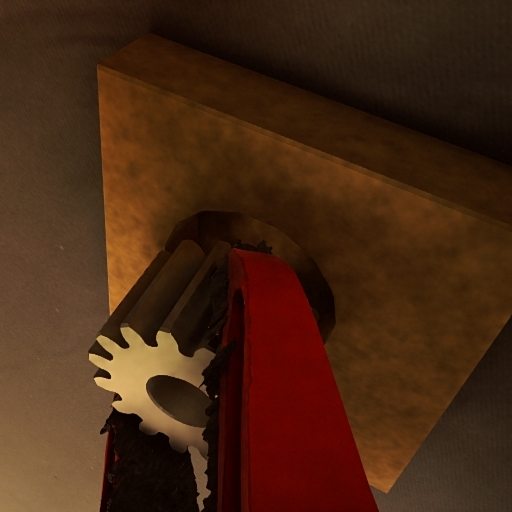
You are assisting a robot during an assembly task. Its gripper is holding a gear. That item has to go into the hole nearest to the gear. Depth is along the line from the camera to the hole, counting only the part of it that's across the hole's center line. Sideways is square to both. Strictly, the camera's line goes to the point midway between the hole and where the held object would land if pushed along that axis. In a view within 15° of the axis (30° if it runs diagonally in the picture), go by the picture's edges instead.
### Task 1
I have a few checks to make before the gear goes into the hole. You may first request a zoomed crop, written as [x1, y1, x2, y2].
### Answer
[100, 150, 380, 430]
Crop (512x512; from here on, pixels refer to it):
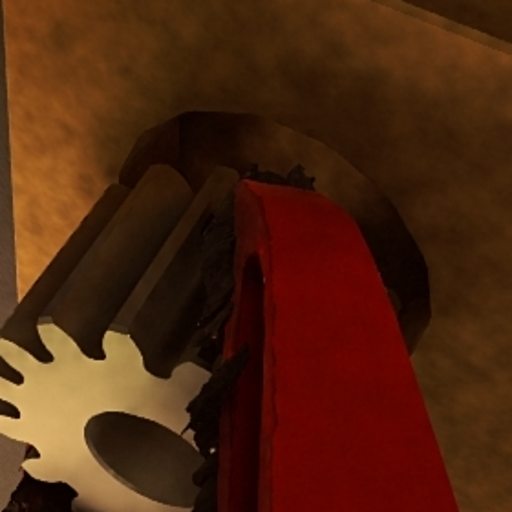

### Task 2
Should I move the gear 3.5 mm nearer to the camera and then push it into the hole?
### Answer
No. Swing the gear's back end 4.5° to the left, pivoting on its leading end. Then make that move, and guide it straight in.
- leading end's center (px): (242, 296)
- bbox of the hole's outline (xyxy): [118, 111, 430, 382]
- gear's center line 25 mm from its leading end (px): (150, 459)
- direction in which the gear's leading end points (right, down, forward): [0.36, -0.63, 0.69]
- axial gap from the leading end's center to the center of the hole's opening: 4.4 mm
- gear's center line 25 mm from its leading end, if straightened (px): (134, 450)
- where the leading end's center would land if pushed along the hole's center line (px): (258, 273)
